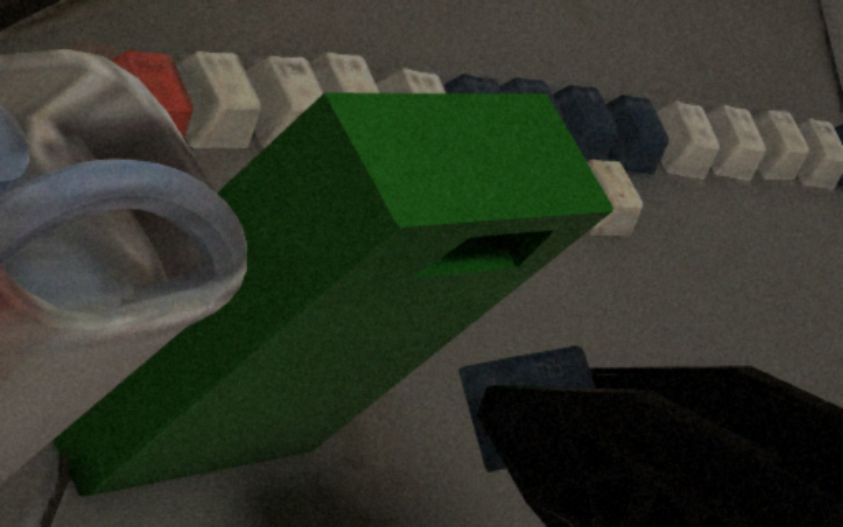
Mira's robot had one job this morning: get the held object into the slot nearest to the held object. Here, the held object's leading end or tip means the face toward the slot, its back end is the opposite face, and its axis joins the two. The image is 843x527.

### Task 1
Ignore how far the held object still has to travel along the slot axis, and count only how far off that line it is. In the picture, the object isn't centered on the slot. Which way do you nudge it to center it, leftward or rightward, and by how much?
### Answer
Rightward, 3 mm
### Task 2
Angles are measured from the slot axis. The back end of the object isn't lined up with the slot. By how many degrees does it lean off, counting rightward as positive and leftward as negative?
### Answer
-15°
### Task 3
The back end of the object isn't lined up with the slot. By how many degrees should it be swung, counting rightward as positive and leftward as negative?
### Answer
+15°
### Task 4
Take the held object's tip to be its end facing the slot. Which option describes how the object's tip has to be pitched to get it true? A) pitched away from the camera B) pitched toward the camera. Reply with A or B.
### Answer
A
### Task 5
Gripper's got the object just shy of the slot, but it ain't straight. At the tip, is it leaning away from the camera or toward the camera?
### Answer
Toward
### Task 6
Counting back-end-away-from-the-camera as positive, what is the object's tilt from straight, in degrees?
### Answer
10 degrees
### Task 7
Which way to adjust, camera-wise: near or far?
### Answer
Near.
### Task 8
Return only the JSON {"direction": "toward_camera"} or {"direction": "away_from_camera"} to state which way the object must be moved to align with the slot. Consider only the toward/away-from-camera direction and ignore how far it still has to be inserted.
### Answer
{"direction": "toward_camera"}
